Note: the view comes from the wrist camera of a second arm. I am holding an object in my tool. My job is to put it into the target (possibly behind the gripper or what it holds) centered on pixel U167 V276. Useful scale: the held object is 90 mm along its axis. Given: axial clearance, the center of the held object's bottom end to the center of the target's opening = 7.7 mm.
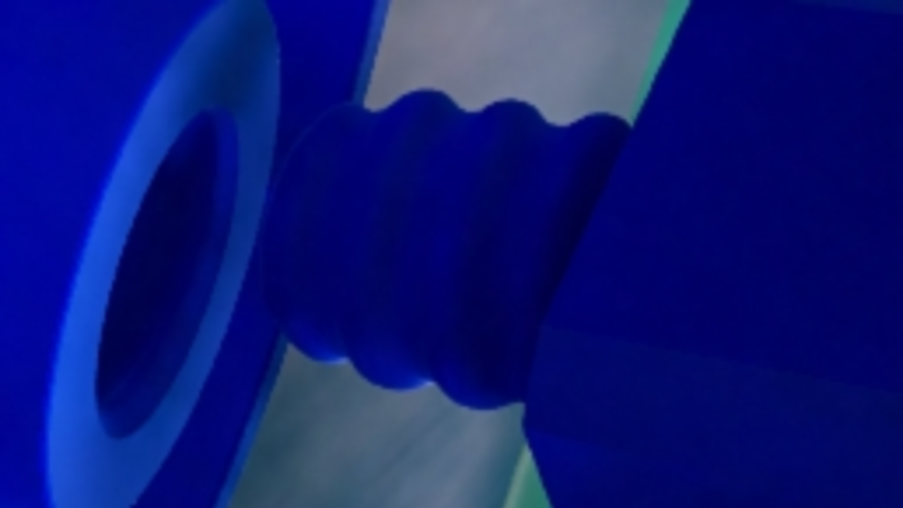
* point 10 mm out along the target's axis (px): (290, 309)
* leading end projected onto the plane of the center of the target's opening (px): (209, 193)
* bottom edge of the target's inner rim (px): (116, 437)
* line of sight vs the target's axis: 73°
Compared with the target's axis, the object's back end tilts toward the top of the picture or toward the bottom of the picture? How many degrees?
3° up
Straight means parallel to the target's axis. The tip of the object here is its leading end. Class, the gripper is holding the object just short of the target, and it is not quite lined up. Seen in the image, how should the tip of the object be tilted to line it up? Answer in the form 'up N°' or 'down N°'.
up 3°
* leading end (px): (303, 216)
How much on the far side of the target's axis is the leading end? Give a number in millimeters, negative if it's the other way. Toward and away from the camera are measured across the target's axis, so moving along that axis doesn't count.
+4.0
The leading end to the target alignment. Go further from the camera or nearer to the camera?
nearer
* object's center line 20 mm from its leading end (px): (562, 266)
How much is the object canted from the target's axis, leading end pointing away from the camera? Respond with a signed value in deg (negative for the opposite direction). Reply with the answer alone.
+9
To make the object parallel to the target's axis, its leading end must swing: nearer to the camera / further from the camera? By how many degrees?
9° nearer
